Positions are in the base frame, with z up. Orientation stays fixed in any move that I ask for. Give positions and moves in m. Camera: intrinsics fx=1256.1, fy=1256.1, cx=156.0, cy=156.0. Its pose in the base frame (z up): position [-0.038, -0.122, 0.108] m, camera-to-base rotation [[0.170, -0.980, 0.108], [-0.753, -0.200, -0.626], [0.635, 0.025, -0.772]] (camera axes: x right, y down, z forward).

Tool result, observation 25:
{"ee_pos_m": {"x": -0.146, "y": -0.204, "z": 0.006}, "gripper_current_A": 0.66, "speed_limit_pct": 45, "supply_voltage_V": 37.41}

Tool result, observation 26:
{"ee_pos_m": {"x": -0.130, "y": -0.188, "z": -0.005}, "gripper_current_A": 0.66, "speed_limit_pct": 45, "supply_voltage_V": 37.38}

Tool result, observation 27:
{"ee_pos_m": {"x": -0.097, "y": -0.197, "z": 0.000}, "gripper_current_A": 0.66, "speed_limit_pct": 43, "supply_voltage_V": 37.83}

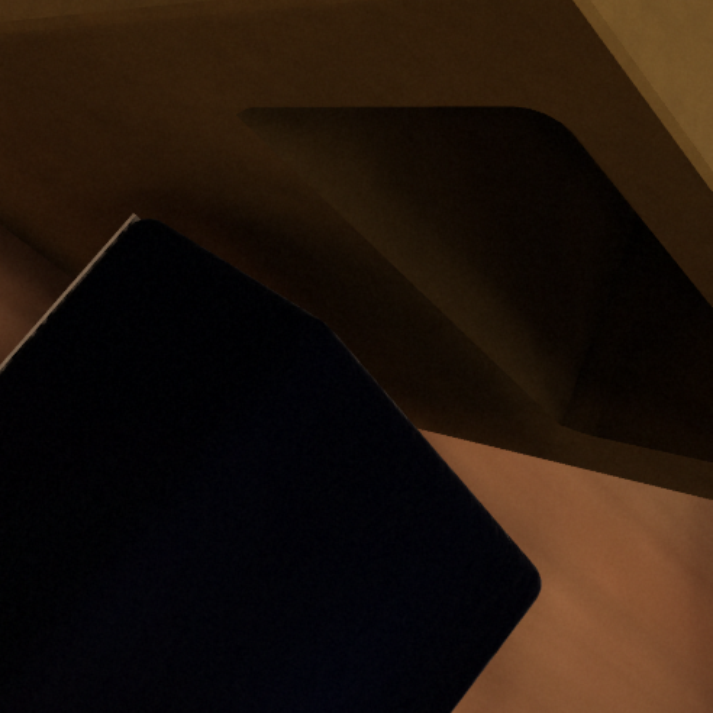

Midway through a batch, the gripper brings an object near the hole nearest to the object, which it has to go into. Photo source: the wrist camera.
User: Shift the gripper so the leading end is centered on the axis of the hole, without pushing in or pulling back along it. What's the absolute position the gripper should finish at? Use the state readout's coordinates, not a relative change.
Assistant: {"x": -0.092, "y": -0.185, "z": 0.027}
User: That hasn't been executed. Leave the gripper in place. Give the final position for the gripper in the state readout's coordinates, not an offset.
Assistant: {"x": -0.097, "y": -0.197, "z": 0.000}
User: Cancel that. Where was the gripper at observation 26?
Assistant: {"x": -0.130, "y": -0.188, "z": -0.005}
